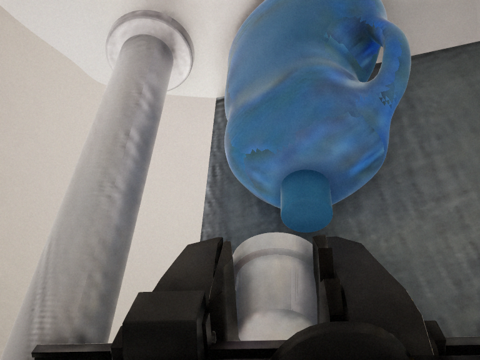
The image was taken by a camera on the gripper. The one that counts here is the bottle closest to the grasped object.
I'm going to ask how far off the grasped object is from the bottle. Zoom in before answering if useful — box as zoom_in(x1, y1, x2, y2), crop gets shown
zoom_in(150, 120, 390, 360)
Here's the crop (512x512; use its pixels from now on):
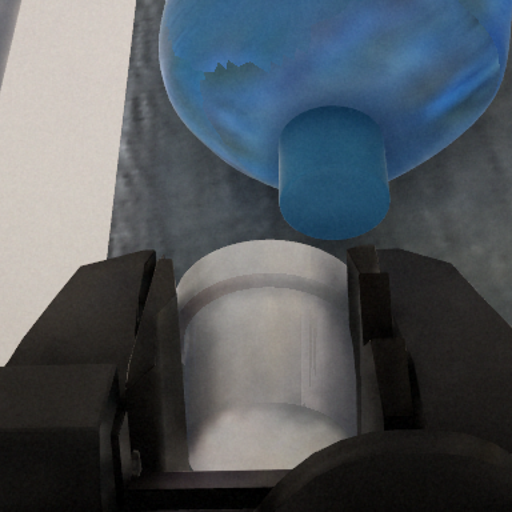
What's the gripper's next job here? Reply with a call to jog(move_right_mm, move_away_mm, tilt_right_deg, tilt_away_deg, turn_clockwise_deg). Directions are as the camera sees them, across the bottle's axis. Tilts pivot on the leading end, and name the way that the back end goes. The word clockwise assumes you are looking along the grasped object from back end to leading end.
jog(9.2, -2.4, 0, 4, 0)
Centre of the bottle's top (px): (334, 205)
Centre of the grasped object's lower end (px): (269, 305)
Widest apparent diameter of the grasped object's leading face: 193 px
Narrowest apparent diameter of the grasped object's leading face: 129 px
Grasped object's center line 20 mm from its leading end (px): (270, 433)
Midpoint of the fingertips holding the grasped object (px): (269, 325)
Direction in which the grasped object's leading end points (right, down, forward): [0.05, -0.63, 0.77]
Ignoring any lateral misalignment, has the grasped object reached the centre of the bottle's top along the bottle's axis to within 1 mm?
No
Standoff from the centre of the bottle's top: 15.5 mm
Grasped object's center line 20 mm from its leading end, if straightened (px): (270, 439)
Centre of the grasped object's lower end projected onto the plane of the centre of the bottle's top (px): (269, 218)
